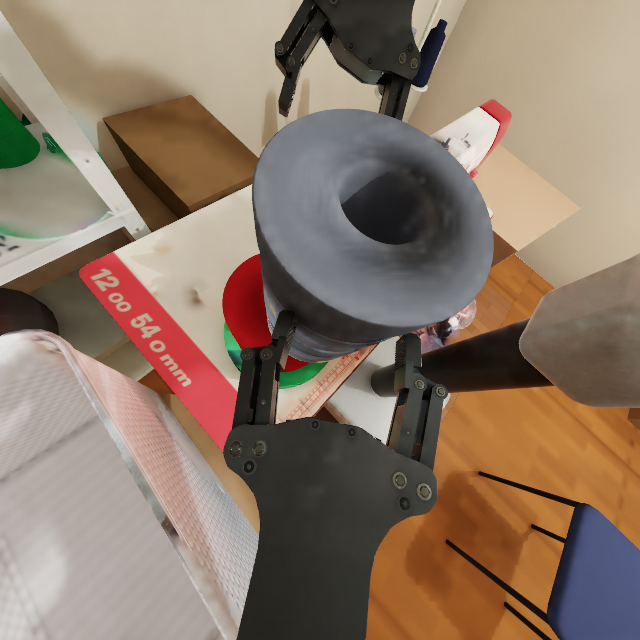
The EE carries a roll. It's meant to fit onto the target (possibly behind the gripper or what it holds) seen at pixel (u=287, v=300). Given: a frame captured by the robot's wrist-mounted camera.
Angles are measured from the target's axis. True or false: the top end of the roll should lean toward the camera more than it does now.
False

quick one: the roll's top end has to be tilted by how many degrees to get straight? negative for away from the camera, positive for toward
-5°

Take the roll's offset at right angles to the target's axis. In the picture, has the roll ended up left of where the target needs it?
No

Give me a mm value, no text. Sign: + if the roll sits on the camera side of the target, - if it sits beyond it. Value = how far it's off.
18.6

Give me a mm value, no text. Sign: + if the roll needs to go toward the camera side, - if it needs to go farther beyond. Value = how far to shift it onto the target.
-18.6

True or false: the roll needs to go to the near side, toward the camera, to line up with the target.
False
